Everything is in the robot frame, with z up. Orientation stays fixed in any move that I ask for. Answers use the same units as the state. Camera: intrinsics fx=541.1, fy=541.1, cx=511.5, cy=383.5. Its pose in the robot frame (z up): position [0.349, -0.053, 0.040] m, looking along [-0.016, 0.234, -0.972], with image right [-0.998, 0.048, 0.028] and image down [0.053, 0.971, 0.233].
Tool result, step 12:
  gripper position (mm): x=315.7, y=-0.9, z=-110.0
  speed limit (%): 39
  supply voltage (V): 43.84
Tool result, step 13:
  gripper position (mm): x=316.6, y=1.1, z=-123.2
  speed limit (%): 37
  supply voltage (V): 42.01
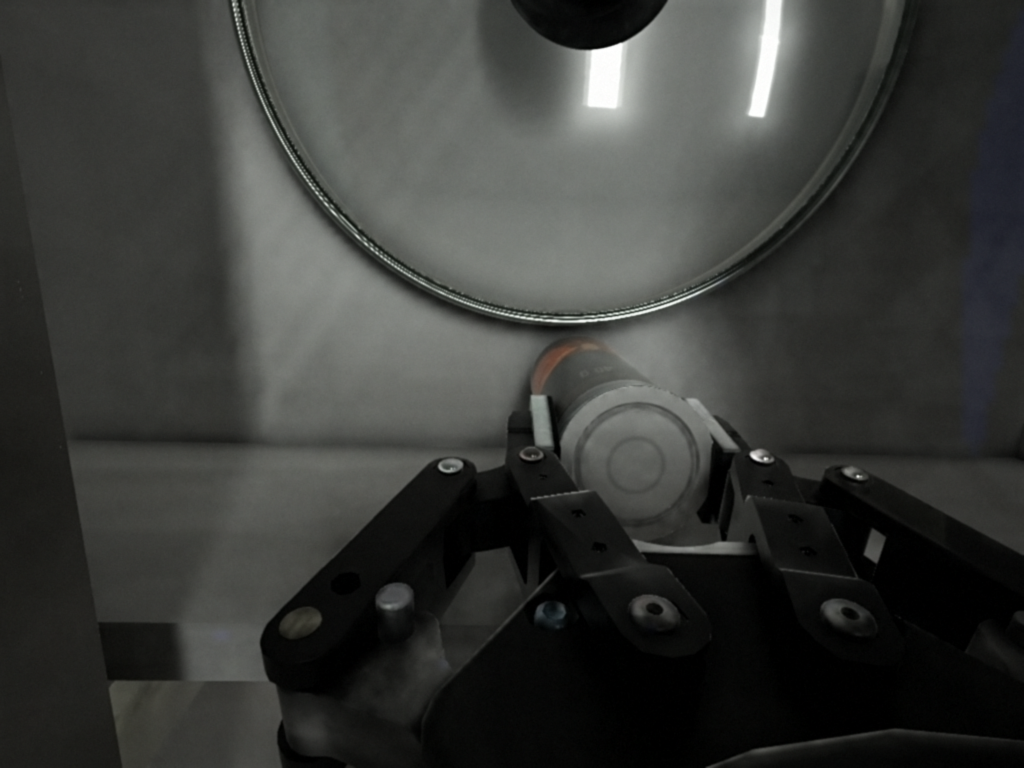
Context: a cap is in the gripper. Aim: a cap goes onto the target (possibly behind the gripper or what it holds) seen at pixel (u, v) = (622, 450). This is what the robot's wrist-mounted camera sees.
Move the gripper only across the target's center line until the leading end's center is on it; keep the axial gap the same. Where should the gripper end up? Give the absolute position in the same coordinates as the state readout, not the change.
x=316.4, y=1.4, z=-123.2
